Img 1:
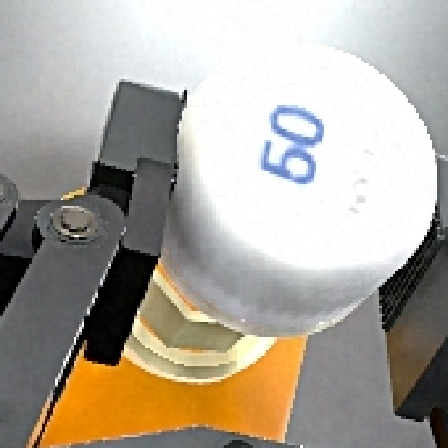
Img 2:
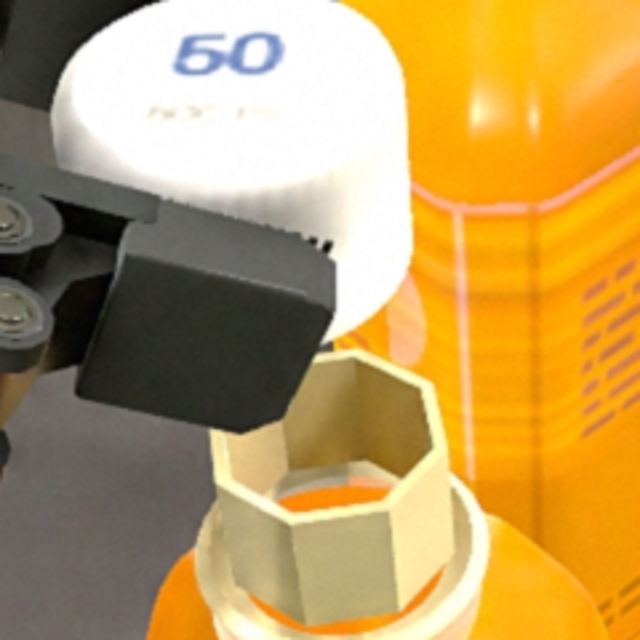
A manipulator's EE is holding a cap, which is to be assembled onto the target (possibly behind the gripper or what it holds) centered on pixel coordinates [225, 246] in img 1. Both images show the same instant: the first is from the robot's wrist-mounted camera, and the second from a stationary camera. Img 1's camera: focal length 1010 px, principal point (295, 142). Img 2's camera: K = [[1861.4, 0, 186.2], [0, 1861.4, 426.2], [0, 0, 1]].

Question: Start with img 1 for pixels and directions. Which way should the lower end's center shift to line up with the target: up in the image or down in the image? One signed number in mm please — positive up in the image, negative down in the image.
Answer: 5.5
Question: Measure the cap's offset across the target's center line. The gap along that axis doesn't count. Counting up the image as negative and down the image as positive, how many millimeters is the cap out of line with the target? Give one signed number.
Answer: +5.5 mm
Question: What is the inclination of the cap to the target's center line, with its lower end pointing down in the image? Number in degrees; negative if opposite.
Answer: 1.4
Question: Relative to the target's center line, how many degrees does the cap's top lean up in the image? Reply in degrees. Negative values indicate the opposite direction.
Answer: 1.4
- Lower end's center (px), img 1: (268, 220)
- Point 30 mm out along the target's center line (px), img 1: (280, 172)
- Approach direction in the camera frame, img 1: [-0.30, 0.42, 0.86]
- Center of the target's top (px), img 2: (325, 433)
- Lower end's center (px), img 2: (245, 251)
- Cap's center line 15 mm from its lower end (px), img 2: (229, 125)
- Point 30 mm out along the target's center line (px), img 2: (297, 215)
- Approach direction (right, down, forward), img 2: [0.14, 0.70, 0.70]
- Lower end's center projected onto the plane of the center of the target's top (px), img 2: (274, 438)
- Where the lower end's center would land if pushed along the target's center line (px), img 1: (221, 279)
